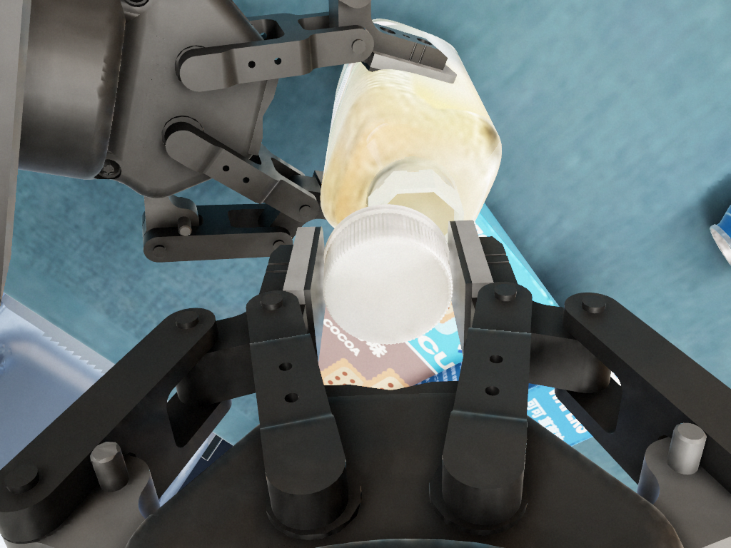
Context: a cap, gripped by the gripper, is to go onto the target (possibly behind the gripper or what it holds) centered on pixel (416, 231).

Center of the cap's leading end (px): [386, 260]
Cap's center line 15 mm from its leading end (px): [387, 288]
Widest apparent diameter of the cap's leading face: 126 px
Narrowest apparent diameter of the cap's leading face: 108 px
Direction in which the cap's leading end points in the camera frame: [0.00, -0.52, 0.85]
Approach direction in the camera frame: [0.00, -0.51, 0.86]
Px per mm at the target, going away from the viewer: 2.9
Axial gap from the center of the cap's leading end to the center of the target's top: 14.2 mm
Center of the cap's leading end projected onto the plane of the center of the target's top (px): [385, 238]
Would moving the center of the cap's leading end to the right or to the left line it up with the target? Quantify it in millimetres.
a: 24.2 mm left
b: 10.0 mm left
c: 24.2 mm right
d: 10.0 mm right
d
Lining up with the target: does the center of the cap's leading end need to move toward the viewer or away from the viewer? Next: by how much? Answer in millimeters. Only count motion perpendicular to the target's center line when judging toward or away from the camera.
Toward, 1.1 mm
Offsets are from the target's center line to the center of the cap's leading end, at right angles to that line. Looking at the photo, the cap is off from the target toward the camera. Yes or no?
No
